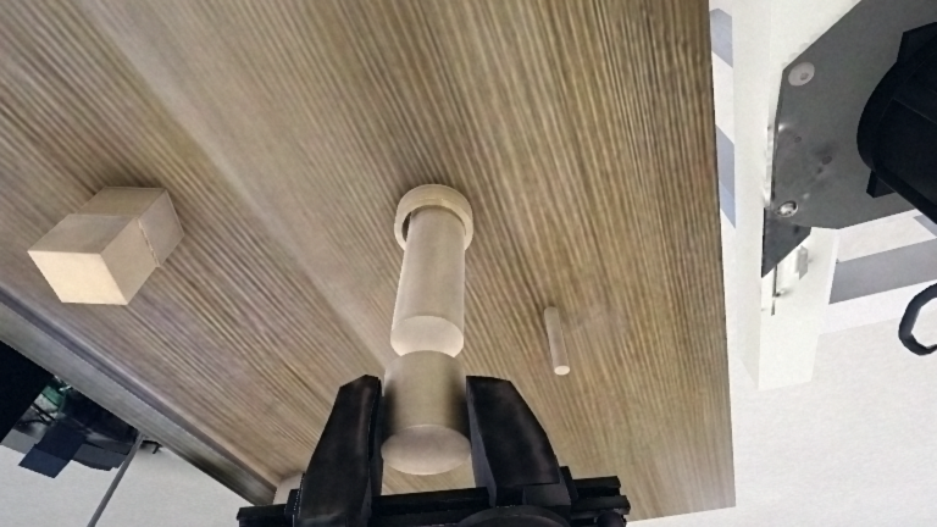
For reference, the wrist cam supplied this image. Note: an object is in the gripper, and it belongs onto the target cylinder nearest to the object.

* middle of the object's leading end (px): (425, 376)
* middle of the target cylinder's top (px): (427, 341)
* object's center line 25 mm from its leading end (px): (426, 440)
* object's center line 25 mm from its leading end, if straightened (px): (420, 441)
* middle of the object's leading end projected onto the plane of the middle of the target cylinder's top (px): (428, 338)
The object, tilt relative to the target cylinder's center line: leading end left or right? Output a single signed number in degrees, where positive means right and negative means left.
-4
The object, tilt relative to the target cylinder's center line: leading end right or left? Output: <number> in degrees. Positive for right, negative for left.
-4
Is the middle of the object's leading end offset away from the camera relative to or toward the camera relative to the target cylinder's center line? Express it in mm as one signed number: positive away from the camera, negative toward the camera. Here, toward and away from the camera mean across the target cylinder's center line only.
-2
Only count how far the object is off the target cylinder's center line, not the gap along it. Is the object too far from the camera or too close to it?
Too close to the camera, by 2 mm.
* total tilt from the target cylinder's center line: 5°
